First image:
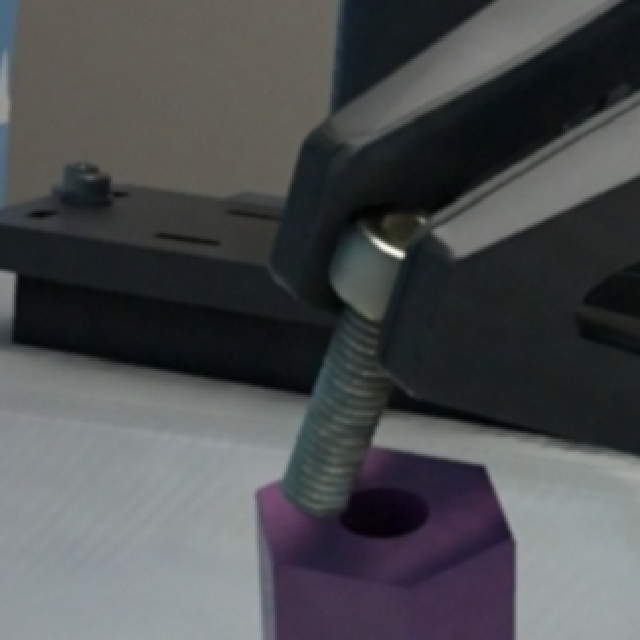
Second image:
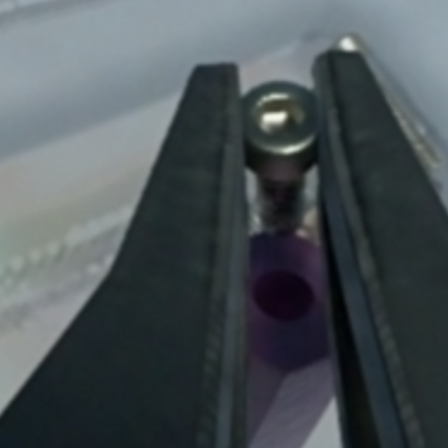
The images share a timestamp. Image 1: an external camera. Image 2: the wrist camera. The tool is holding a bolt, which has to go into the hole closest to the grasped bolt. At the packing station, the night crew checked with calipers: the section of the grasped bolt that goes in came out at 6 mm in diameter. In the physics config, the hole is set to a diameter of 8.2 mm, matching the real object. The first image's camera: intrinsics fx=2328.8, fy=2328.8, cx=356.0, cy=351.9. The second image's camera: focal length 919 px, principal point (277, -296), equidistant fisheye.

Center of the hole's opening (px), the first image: (383, 512)
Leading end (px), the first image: (311, 501)
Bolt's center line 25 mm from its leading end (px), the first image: (404, 251)
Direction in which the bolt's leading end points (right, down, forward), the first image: [-0.30, 0.82, 0.48]
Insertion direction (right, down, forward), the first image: [0.02, 0.88, 0.48]
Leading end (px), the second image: (281, 218)
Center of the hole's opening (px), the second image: (283, 295)
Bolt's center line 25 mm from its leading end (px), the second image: (279, 125)
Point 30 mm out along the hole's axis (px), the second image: (346, 145)
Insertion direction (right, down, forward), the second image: [-0.22, 0.92, 0.32]
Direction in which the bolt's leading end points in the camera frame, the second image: [0.01, 0.84, 0.55]
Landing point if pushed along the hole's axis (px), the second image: (272, 242)
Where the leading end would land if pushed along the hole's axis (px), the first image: (313, 555)
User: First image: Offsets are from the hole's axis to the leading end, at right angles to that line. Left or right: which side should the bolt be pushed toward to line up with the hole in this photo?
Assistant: right
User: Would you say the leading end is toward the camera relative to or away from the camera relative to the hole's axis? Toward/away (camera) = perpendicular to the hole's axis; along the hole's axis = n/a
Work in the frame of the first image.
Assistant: Toward
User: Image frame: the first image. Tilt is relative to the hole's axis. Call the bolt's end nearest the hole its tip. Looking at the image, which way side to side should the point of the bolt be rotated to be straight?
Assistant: Right
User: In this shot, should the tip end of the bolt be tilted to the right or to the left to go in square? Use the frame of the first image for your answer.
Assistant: It should be tilted to the right.
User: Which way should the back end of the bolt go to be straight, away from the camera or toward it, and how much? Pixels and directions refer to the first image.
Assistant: Away from the camera, 2 degrees.
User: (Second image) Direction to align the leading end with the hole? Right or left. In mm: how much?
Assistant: Right, 4 mm
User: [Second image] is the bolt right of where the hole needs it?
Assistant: no
